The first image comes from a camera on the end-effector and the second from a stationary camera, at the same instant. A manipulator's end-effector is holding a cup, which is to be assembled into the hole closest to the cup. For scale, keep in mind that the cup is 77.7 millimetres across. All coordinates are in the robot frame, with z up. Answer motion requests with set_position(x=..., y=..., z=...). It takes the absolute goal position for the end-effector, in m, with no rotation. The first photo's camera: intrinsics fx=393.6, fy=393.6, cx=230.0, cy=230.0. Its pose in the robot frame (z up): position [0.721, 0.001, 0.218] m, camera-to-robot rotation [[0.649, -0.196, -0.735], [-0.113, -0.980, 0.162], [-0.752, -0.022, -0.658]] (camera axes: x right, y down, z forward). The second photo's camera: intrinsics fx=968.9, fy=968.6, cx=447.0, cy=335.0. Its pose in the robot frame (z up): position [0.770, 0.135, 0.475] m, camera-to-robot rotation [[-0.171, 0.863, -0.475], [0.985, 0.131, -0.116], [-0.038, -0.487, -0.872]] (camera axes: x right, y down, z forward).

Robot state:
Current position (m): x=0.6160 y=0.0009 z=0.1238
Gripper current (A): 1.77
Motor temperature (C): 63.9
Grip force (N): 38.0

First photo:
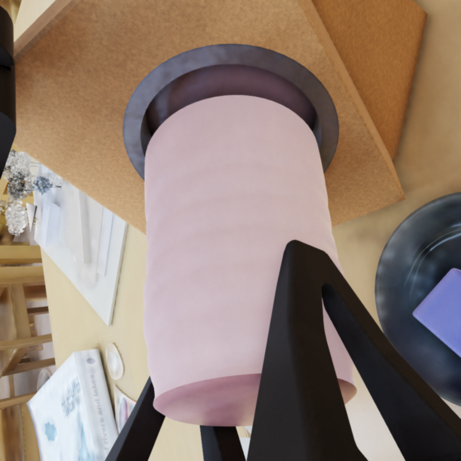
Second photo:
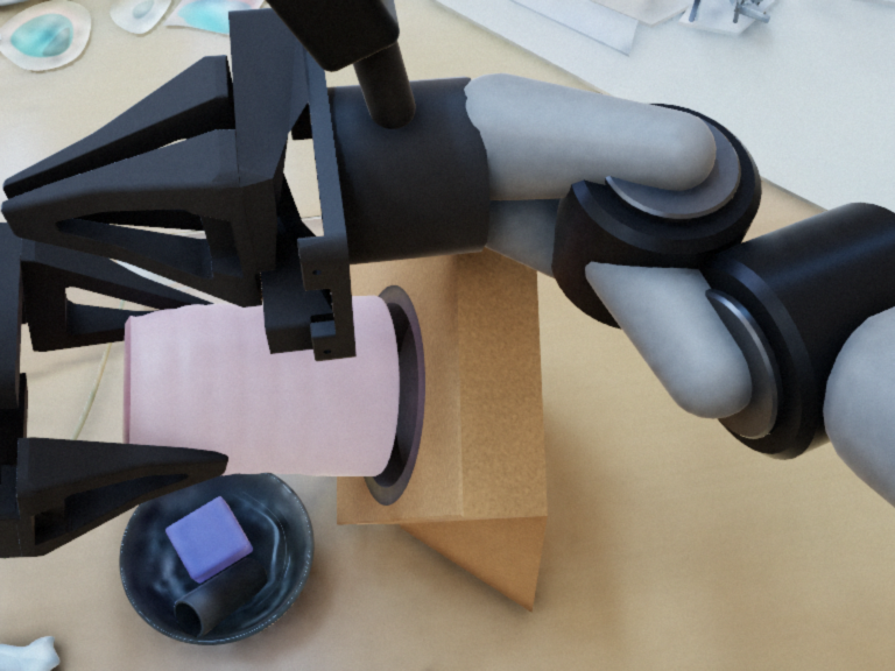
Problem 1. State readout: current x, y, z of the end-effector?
x=0.6160 y=0.0009 z=0.1238
